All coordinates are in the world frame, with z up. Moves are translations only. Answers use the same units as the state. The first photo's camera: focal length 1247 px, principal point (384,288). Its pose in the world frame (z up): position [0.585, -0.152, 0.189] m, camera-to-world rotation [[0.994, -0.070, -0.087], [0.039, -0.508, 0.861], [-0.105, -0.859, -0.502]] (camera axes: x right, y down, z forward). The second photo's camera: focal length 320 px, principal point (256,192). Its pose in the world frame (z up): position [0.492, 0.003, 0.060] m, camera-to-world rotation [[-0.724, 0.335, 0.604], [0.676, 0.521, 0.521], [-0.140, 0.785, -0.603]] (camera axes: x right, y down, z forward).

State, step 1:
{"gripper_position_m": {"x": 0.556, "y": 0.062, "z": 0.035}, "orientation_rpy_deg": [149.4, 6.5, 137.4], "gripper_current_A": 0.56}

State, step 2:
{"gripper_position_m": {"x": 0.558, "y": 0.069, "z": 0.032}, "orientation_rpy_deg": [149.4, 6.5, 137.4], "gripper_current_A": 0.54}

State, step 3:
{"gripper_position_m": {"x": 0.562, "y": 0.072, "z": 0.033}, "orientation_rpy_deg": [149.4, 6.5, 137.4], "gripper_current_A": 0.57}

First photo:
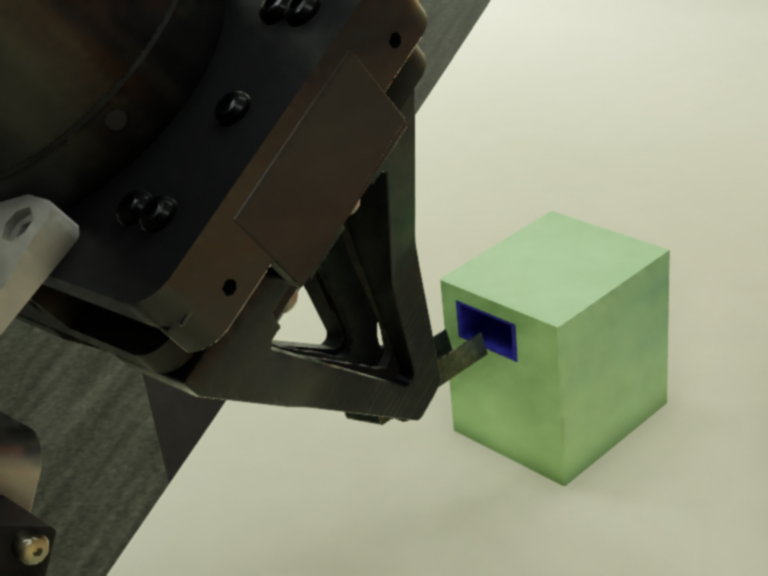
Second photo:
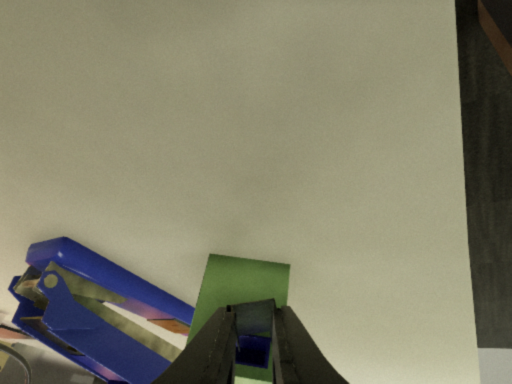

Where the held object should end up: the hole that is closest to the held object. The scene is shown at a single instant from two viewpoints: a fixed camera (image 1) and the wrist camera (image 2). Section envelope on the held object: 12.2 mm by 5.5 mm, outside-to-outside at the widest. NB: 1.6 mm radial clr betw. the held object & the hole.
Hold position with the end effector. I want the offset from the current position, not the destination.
{"x": 0.000, "y": 0.000, "z": 0.000}
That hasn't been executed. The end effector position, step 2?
{"x": 0.558, "y": 0.069, "z": 0.032}
